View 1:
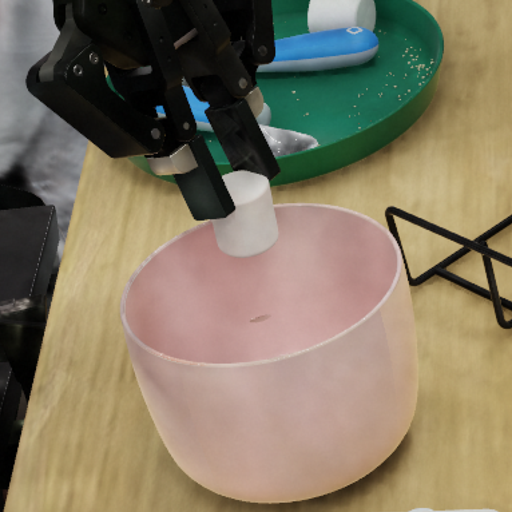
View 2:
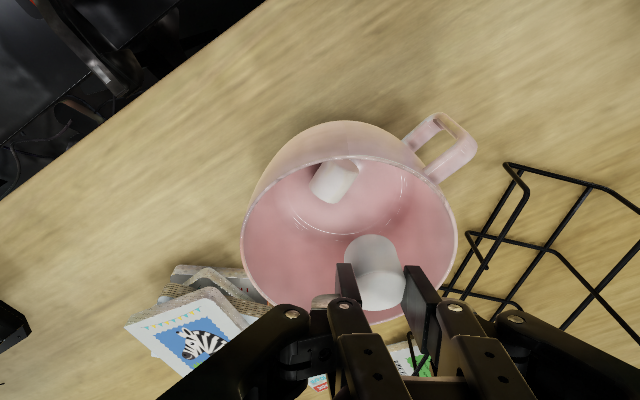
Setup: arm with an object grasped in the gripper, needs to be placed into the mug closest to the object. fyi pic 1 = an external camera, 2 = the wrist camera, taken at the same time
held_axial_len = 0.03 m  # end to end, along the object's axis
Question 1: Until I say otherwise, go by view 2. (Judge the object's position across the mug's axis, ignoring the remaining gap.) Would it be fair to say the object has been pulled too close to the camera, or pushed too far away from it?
pulled
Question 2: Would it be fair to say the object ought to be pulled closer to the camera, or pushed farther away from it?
pushed
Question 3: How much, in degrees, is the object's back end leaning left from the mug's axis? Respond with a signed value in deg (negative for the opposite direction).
-2
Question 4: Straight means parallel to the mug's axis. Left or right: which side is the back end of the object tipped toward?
Right
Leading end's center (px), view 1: (248, 243)
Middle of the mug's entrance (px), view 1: (262, 289)
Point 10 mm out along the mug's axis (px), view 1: (257, 270)
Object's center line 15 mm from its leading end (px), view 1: (242, 214)
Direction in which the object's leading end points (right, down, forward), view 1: [0.16, 0.83, 0.53]
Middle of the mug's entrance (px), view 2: (347, 251)
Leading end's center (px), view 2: (368, 252)
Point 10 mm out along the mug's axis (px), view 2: (348, 262)
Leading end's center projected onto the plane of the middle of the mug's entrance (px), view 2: (366, 235)
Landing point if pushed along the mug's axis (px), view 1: (255, 271)
